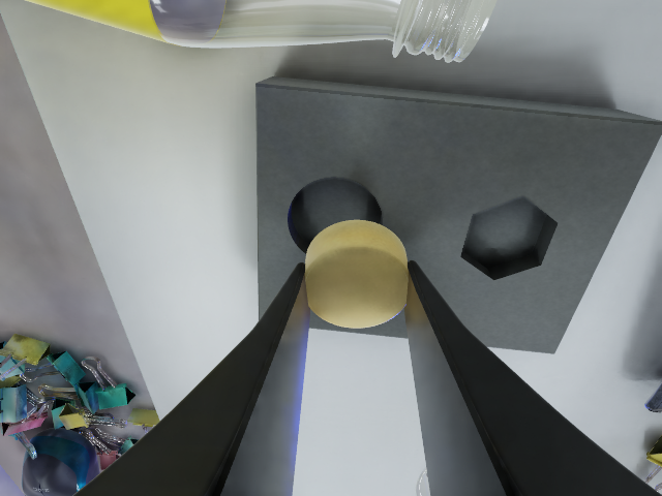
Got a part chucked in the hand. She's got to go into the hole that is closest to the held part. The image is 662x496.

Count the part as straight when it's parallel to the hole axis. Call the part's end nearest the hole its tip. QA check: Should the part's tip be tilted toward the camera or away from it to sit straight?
The tip should be tilted 7° away from the camera.
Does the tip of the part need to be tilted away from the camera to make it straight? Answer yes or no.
yes
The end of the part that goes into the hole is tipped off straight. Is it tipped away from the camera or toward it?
toward
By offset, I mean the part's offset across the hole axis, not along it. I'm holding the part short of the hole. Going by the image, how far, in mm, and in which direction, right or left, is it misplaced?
8.0 mm, right
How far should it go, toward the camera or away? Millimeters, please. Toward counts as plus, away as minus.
+5.5 mm
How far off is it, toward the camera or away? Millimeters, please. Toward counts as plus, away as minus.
-5.5 mm
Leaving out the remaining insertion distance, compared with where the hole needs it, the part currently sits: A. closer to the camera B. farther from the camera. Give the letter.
B
